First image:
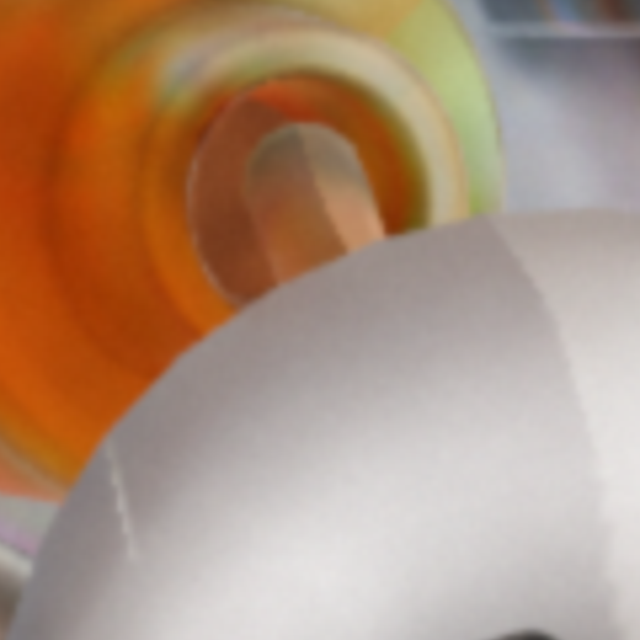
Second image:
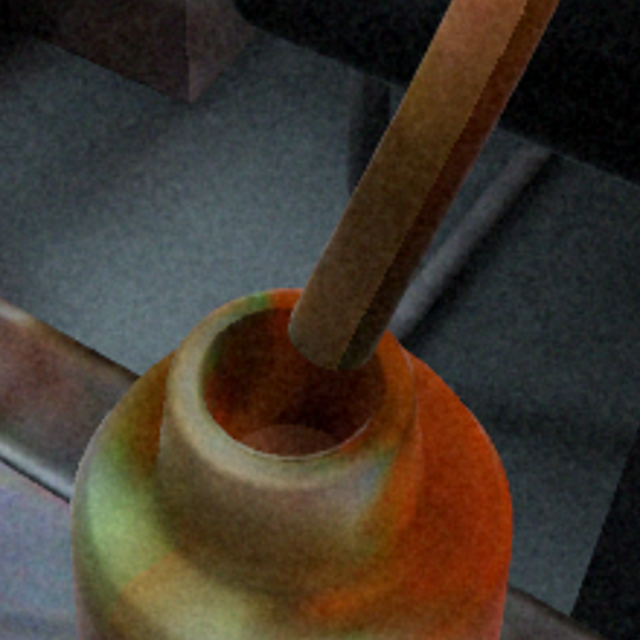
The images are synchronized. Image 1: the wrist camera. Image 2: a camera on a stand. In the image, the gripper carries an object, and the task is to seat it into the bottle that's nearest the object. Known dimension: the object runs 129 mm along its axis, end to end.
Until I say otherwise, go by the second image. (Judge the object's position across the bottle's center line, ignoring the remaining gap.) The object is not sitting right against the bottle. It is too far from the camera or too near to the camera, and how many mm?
Too near to the camera, by 1.7 mm.
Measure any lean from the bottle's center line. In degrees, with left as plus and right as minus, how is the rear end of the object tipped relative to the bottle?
-14°
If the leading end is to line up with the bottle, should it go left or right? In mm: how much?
left, 2.8 mm
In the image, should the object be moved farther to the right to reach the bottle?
No
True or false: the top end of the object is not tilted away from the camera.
False
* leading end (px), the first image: (301, 180)
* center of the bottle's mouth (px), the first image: (309, 202)
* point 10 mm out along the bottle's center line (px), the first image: (368, 207)
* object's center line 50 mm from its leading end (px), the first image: (409, 401)
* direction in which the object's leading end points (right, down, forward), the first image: [-0.05, -0.27, 0.96]
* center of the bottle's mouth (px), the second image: (290, 380)
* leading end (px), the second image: (327, 344)
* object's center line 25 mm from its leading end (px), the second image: (438, 70)
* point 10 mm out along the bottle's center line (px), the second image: (292, 302)
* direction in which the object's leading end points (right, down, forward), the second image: [-0.14, 0.62, 0.77]
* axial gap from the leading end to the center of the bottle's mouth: 7.0 mm
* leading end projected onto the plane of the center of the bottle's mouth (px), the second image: (324, 398)
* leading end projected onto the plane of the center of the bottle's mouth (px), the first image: (261, 177)
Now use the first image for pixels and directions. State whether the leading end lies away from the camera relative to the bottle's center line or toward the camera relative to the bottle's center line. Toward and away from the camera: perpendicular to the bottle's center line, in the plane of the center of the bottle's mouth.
toward
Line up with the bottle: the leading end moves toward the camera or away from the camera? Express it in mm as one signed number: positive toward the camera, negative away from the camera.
-3.0
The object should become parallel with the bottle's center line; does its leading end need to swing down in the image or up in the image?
down
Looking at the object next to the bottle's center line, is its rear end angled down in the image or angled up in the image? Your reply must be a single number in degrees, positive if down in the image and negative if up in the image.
+11
